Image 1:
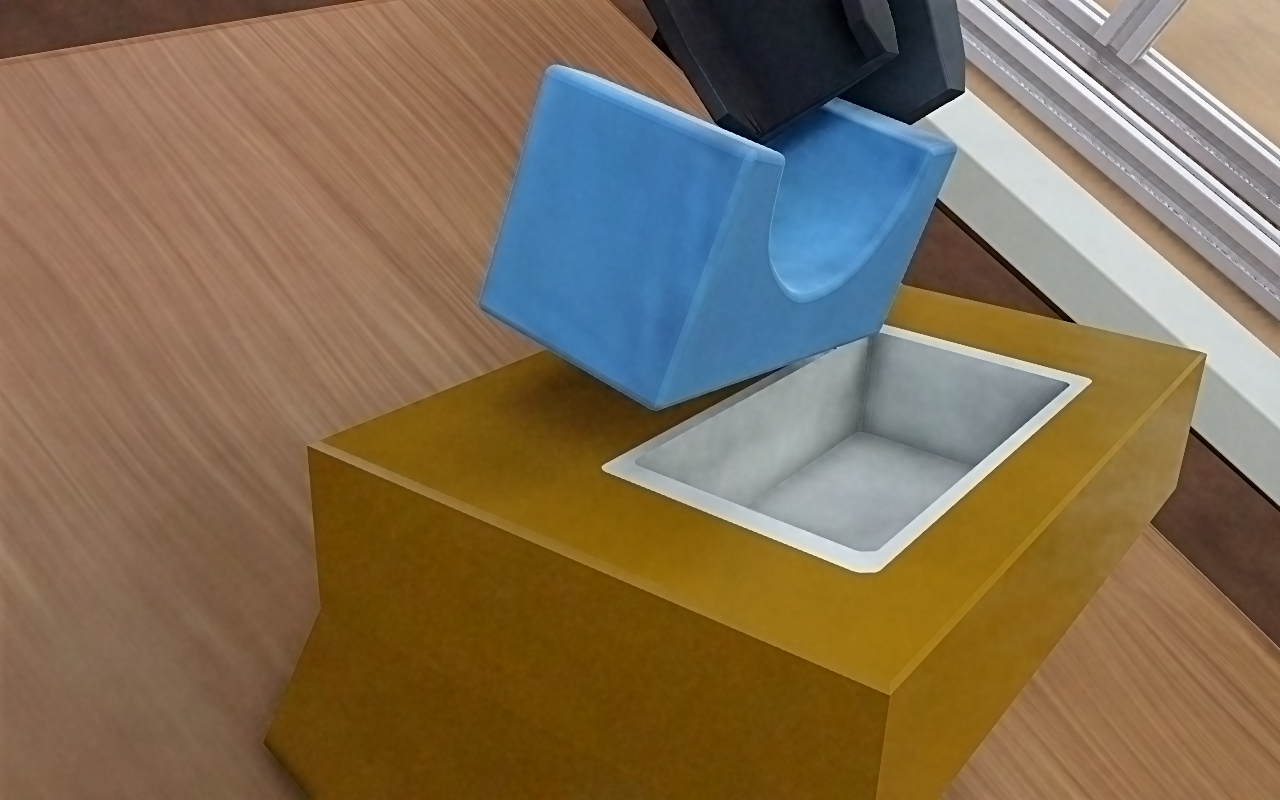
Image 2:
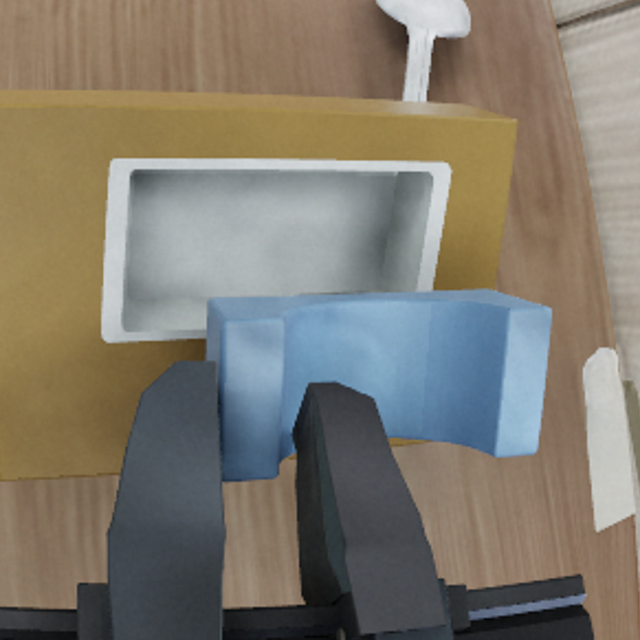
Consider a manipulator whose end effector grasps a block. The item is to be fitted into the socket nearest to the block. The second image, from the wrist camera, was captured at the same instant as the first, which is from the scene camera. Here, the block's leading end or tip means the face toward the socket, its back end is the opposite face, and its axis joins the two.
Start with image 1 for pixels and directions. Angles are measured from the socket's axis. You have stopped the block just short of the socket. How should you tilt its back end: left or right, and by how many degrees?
Left, 13°
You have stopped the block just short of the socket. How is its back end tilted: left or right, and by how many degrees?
Right, 13°
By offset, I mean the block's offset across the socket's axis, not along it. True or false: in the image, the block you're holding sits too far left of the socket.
True
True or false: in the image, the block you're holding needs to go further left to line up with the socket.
False
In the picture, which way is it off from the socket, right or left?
left
